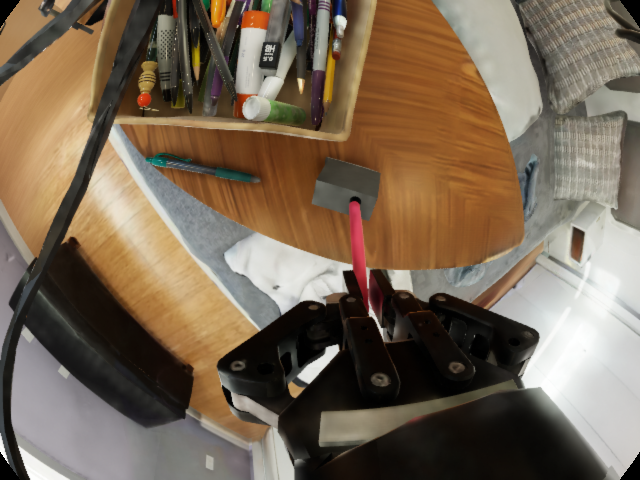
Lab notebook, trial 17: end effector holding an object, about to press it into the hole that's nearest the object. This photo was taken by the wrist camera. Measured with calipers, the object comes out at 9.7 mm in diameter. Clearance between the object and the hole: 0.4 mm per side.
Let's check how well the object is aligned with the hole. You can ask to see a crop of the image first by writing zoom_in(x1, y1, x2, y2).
zoom_in(300, 170, 400, 270)
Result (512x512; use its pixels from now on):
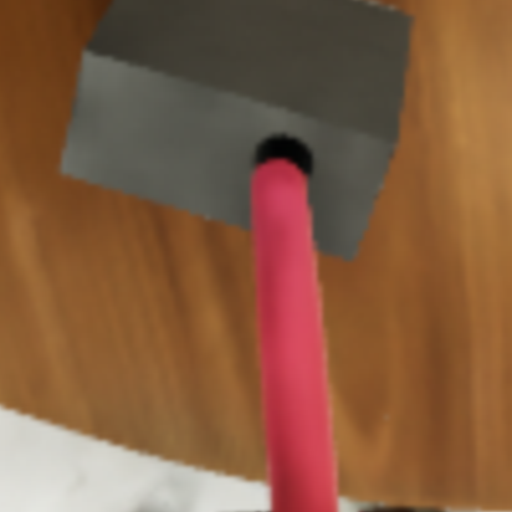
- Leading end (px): [276, 172]
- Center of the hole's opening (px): [283, 161]
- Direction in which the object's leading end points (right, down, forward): [0.03, -0.78, 0.63]
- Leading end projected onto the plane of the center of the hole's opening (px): [284, 145]
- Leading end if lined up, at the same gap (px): [276, 188]
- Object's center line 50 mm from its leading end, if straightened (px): [224, 362]
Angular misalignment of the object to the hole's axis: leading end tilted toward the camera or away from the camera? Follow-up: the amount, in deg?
Toward, 10°
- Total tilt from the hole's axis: 17°
